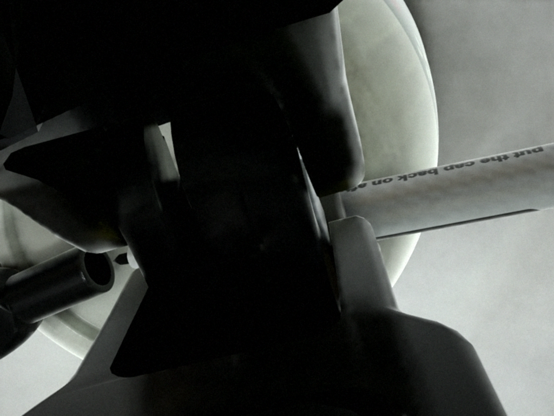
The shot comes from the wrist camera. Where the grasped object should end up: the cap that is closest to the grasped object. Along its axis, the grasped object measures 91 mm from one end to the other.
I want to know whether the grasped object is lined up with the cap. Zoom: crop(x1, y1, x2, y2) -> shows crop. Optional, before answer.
crop(40, 220, 140, 320)
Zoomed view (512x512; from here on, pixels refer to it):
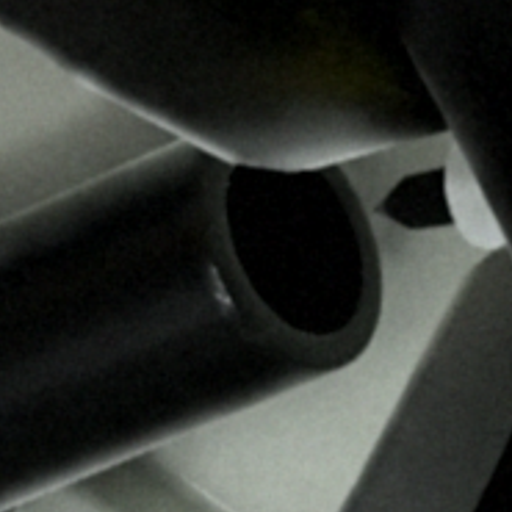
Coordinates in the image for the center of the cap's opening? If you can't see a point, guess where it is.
(296, 238)
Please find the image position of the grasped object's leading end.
(372, 210)
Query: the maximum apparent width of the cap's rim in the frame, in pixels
202
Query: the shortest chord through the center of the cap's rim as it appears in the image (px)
118
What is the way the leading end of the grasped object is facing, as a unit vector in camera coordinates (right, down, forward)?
[-0.95, 0.19, 0.24]
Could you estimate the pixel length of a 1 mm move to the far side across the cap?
16.0
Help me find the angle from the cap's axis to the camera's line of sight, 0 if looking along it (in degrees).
56
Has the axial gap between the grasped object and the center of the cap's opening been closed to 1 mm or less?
No
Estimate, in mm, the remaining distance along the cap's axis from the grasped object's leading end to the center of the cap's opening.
4.6 mm
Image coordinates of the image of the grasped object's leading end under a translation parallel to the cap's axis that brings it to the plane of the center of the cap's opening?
(269, 255)
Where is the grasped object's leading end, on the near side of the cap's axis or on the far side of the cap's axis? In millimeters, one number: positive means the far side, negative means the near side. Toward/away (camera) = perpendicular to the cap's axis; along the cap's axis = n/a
-1.9
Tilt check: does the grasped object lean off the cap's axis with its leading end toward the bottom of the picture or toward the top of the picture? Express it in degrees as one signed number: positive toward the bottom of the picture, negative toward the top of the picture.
-11
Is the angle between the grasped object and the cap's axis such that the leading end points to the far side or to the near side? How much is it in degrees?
4° to the near side
